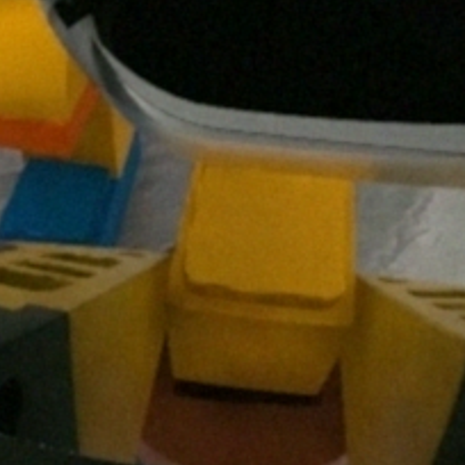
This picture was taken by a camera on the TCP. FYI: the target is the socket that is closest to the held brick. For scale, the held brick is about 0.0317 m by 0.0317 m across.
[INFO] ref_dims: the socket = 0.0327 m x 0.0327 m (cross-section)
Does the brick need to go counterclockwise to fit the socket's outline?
Yes
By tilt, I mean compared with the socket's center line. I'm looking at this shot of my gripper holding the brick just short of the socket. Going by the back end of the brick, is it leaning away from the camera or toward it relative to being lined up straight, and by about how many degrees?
Toward the camera, 6.9°
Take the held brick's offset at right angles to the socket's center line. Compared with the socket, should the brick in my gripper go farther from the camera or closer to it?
It should go closer to the camera.
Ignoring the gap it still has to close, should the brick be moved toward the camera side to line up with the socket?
Yes
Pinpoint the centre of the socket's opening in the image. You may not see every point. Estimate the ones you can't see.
[250, 340]
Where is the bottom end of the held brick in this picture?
[252, 325]
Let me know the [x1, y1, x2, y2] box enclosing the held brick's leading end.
[173, 259, 323, 395]
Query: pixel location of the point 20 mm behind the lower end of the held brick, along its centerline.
[259, 286]
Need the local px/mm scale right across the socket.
4.3
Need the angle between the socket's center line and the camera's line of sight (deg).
29.5
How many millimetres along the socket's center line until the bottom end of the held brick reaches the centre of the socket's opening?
4.2 mm
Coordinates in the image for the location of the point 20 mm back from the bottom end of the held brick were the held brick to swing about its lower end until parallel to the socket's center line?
[259, 276]
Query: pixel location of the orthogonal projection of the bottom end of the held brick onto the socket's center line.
[251, 332]
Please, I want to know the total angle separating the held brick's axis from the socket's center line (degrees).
7.0
